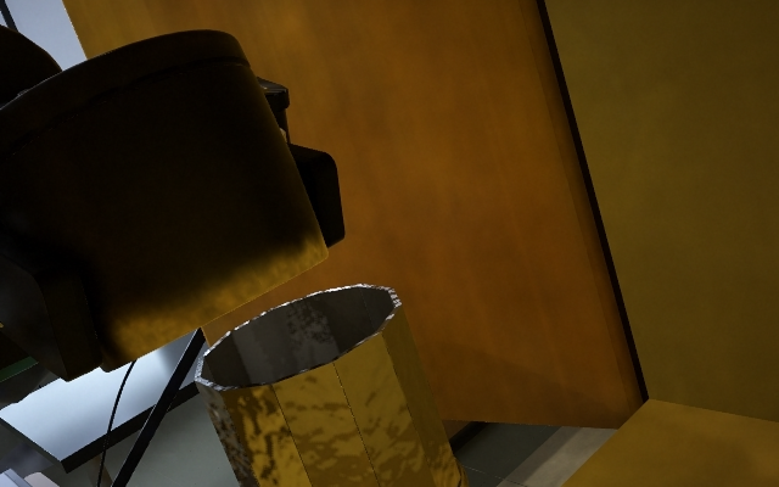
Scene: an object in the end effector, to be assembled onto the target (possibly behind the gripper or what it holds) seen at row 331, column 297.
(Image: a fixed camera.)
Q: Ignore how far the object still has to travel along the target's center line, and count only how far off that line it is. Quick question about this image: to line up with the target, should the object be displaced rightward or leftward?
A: It should be displaced rightward.

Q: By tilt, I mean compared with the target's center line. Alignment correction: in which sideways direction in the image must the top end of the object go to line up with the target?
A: Right

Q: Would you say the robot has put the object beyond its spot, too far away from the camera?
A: No

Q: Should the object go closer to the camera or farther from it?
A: Farther

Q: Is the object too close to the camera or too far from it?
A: Too close

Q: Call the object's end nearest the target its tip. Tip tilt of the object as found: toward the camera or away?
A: As found, the tip is tilted 14.1° toward the camera.

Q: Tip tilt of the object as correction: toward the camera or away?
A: As correction, the tip should be tilted 14.1° away from the camera.
